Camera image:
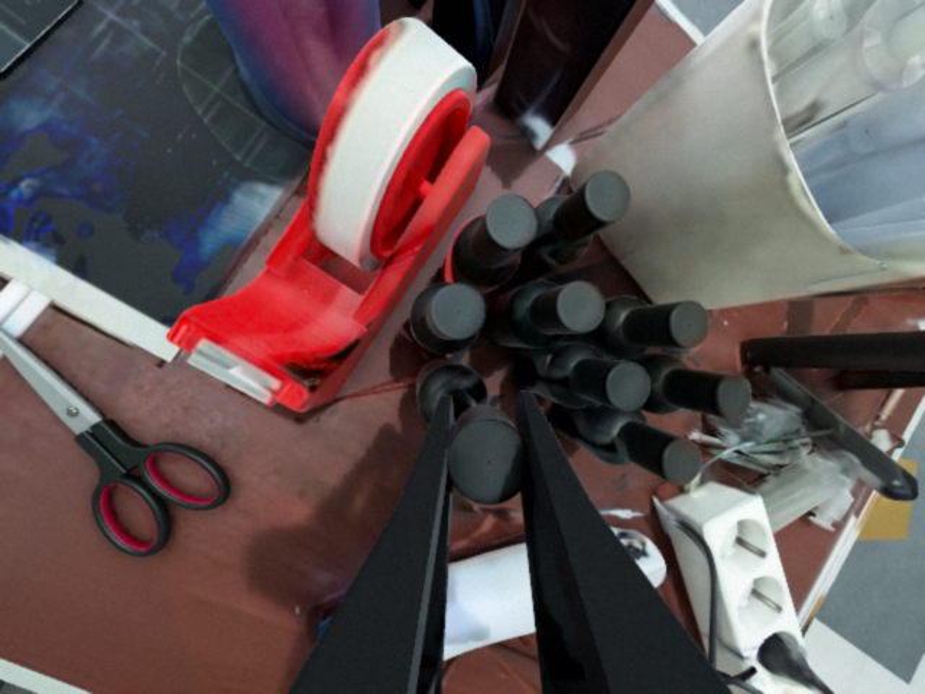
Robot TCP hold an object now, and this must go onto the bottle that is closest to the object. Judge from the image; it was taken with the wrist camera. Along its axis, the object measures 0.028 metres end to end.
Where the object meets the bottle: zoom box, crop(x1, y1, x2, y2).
crop(410, 350, 560, 500)
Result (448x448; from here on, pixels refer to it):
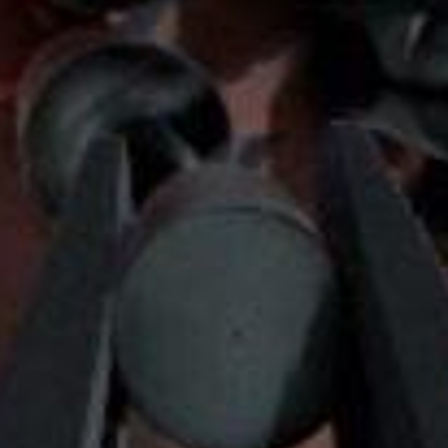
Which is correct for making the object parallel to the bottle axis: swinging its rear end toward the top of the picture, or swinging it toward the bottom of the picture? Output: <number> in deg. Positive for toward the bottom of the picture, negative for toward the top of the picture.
5.3
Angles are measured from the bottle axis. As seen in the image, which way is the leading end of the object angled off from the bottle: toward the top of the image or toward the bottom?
bottom
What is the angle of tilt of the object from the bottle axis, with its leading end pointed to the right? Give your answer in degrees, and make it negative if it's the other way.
11.8
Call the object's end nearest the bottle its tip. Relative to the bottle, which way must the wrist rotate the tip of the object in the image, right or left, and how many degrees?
Left, 11.8 degrees
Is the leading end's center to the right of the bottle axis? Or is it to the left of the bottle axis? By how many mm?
4.0 mm right
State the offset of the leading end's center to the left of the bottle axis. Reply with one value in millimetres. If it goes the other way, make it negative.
-4.0
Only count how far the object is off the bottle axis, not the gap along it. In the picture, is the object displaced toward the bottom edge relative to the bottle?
Yes
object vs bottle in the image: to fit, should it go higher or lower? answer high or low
high
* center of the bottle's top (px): [167, 200]
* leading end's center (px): [220, 252]
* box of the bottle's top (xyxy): [132, 165, 201, 235]
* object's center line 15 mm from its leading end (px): [227, 289]
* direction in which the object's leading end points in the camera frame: [0.03, 0.06, 1.00]
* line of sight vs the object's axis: 13.7 deg
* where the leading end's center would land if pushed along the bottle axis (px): [198, 222]
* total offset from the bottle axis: 5.1 mm
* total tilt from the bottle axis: 13.0 deg
